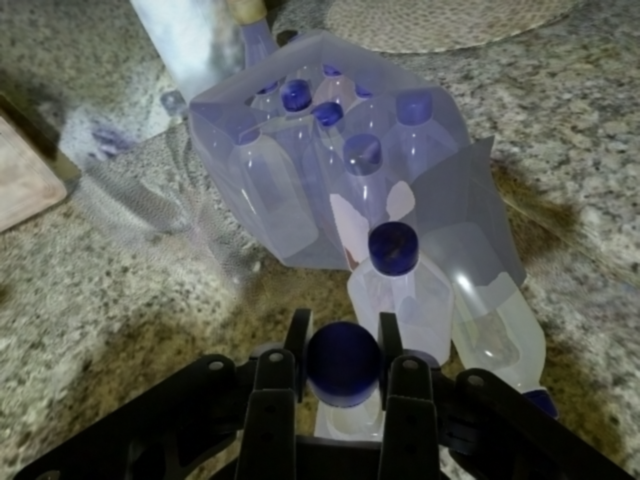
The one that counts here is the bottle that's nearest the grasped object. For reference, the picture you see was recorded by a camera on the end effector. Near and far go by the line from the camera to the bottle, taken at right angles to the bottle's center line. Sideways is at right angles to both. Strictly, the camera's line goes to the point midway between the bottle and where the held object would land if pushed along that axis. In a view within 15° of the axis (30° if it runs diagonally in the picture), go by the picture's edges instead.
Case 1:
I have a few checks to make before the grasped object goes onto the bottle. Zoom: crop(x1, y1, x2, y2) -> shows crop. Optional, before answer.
crop(280, 260, 470, 450)
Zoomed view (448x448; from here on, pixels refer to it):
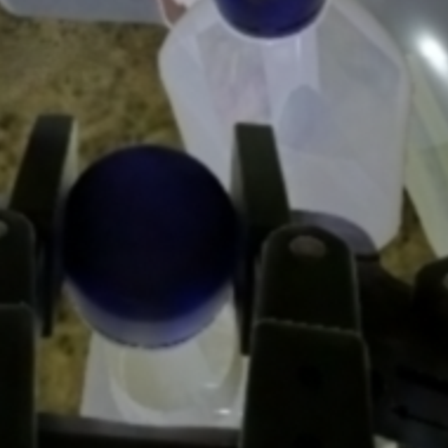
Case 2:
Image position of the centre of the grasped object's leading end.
(148, 262)
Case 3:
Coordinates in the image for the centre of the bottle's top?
(168, 338)
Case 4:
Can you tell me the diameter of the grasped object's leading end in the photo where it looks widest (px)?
172 px
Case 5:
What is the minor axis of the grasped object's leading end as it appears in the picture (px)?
168 px
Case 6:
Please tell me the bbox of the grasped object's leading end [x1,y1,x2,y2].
[64, 182, 233, 352]
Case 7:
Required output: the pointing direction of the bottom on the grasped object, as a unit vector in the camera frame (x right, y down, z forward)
[0.06, 0.62, 0.78]
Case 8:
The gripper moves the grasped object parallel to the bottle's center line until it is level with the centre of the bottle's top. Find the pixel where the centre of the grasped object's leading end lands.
(168, 302)
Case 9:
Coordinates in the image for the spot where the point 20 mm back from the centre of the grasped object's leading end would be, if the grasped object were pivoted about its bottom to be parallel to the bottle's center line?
(126, 219)
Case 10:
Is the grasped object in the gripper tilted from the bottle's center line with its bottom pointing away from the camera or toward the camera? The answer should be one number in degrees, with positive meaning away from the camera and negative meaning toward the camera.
5
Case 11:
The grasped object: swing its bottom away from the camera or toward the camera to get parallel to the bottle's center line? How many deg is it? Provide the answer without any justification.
Toward, 5°
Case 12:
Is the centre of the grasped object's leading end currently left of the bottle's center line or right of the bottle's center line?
Right
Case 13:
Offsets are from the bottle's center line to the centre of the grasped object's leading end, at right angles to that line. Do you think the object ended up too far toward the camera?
No
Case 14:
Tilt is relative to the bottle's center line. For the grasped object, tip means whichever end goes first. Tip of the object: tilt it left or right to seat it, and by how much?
Right by 8°
